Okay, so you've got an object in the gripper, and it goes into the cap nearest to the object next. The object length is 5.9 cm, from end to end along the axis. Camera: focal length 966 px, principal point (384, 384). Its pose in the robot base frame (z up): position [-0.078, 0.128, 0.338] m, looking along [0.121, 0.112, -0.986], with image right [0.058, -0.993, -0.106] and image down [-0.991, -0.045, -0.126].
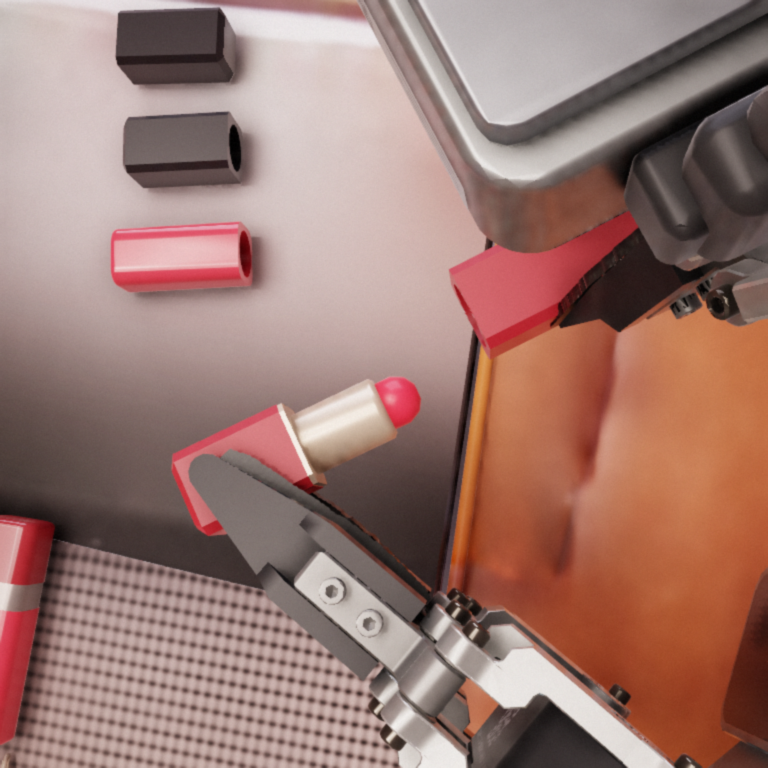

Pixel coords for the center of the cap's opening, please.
(469, 315)
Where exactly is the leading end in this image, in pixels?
(417, 391)
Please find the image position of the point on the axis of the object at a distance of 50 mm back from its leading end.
(227, 482)
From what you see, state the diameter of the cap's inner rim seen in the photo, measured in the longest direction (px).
71 px
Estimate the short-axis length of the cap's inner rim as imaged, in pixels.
5 px
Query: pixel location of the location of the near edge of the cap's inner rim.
(471, 313)
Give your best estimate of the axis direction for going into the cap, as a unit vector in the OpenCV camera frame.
[0.89, -0.45, -0.04]
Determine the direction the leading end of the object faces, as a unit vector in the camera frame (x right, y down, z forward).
[0.90, -0.43, -0.01]
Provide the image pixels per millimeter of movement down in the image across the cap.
4.3
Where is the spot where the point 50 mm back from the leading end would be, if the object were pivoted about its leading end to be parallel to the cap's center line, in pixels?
(230, 485)
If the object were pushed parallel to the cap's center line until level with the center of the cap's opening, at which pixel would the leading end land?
(488, 355)
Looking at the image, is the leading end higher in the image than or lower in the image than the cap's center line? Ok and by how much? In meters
lower, 0.0102 m
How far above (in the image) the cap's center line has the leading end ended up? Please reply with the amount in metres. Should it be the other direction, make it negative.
-0.0102
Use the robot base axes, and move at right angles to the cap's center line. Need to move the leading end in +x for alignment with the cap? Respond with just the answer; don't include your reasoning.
yes
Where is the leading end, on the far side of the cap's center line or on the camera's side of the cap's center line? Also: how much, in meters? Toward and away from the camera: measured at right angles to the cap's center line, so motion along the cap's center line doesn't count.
Can't tell exactly from this view: somewhere between 0.0050 m to the camera's side and 0.0090 m to the far side. I'd look again from closer, or from another side.
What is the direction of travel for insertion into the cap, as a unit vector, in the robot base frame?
[0.49, -0.87, 0.00]
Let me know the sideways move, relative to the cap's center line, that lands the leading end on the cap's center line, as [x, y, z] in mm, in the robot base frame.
[8.4, 4.8, 4.2]
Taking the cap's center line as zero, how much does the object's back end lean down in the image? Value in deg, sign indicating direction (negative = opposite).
-1
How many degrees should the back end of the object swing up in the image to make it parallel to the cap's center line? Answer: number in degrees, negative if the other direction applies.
-1
